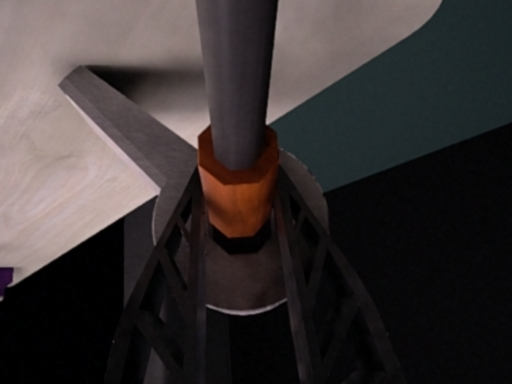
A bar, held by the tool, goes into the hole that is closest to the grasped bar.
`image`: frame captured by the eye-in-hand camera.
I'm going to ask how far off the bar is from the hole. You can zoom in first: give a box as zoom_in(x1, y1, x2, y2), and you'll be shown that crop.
zoom_in(100, 100, 320, 320)
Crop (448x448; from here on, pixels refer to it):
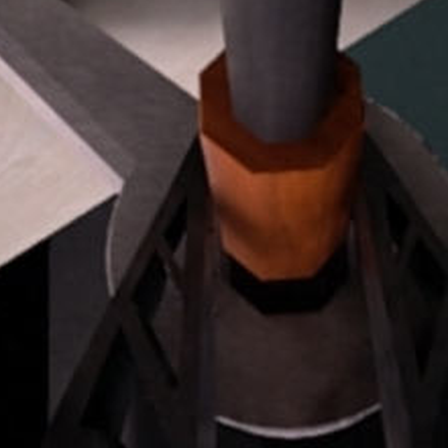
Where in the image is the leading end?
[282, 221]
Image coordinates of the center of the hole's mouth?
[287, 245]
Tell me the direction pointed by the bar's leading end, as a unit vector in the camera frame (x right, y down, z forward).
[-0.03, 0.37, 0.93]
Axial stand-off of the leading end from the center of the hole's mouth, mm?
Unclear when looking along the axis: about 0 to 11 mm. A look from the side would settle it.
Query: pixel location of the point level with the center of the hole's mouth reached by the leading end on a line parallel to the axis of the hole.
[283, 224]
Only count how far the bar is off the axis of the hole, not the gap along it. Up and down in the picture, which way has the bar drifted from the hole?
Up
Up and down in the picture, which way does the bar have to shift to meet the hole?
Down
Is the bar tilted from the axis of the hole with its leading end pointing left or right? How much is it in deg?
Left, 1°
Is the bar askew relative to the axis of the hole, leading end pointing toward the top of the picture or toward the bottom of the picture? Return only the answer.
Down
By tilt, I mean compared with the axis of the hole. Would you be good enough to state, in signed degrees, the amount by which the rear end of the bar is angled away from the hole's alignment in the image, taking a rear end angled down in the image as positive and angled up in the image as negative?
-5°
